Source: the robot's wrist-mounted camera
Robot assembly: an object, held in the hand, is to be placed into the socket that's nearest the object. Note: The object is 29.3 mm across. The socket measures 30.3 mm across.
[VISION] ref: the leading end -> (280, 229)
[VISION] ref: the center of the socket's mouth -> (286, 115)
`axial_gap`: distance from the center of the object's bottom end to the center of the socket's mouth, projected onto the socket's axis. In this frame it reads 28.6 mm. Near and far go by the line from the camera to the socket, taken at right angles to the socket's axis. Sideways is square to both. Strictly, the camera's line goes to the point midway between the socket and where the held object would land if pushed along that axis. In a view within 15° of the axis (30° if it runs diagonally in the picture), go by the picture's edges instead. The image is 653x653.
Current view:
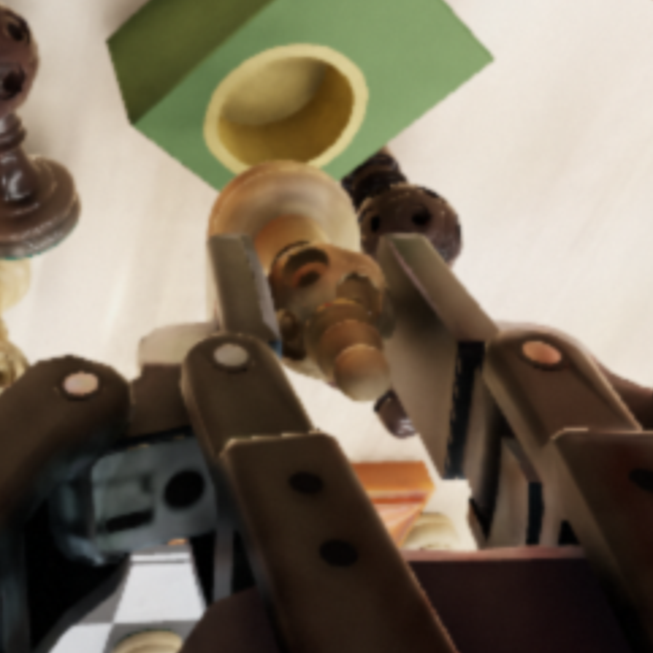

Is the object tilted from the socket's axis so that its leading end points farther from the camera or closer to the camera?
farther
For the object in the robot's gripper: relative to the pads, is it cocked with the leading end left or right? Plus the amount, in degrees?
0°
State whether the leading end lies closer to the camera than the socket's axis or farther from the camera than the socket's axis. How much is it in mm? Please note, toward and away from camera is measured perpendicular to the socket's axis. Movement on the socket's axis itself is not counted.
2.3 mm farther
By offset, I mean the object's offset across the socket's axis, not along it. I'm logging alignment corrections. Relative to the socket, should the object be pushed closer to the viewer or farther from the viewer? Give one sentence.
It should be pushed closer to the viewer.
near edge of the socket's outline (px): (263, 64)
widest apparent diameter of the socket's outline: 142 px
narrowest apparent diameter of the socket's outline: 107 px
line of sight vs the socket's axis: 40°
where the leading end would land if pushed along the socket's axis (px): (243, 144)
